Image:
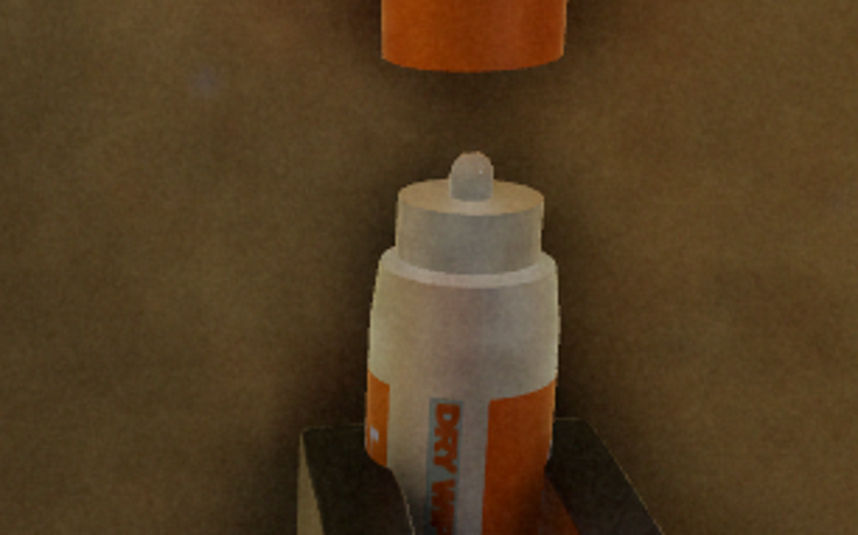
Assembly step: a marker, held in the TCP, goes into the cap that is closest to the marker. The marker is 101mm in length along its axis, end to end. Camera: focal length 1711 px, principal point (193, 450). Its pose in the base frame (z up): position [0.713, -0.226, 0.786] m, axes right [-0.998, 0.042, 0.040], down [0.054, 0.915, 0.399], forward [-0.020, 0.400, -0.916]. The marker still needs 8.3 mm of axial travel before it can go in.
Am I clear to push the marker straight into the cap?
Not yet. Shift the marker 1.6 mm farther from the camera. Then guide it straight in.
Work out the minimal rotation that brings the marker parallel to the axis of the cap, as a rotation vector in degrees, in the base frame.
[0, 0, 2]
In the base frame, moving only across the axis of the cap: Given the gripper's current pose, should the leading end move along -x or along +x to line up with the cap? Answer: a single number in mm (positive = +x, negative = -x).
0.0
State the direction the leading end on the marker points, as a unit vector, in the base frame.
[-0.03, -1.00, 0.00]
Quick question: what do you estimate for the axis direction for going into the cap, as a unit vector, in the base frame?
[0.00, -1.00, 0.00]
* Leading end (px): (473, 152)
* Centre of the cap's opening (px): (472, 53)
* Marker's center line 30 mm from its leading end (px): (455, 465)
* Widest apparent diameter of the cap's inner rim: 162 px
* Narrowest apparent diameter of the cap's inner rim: 31 px
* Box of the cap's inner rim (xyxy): [392, 38, 554, 69]
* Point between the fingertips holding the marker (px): (436, 510)
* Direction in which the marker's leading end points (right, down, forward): [-0.01, -0.92, -0.40]
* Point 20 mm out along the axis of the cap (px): (467, 274)
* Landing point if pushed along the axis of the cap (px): (475, 57)
